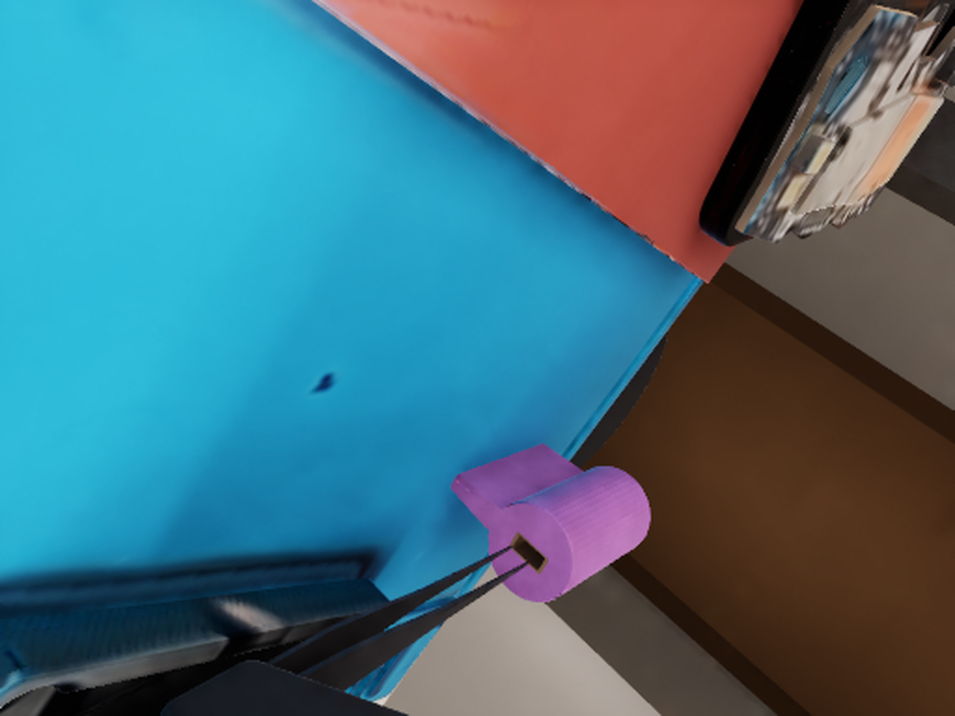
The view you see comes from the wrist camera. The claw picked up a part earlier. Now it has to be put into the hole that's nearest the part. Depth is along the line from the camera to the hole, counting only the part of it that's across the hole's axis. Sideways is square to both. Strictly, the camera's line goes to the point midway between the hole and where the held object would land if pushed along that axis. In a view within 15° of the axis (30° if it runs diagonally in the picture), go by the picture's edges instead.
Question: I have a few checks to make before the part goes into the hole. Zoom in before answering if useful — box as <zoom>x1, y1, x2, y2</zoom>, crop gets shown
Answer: <zoom>410, 460, 600, 650</zoom>
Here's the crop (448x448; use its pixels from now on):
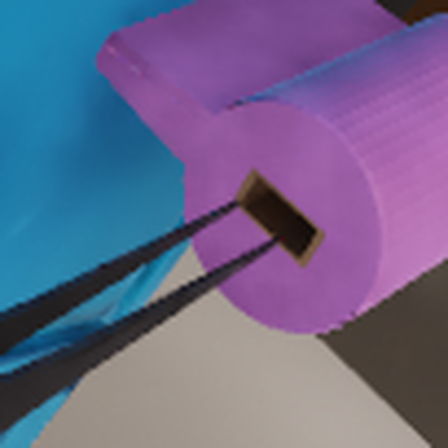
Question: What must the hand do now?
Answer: Tilt the part's rear end 4° closer to the camera, pivoting on its leading end. Roll it 6° clockwise, as seen from its rear end. Move the part 1 mm farther from the camera. Then slide it straight in.
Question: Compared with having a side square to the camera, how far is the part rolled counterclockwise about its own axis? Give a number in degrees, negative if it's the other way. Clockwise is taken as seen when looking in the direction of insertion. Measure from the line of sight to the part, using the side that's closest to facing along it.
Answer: 30
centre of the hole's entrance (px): (278, 217)
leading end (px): (259, 220)
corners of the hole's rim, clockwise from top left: (257, 175), (318, 231), (299, 260), (239, 204)
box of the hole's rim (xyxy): [239, 175, 318, 260]
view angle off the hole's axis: 38°
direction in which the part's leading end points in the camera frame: [0.62, -0.17, 0.76]
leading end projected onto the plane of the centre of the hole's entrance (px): (280, 209)
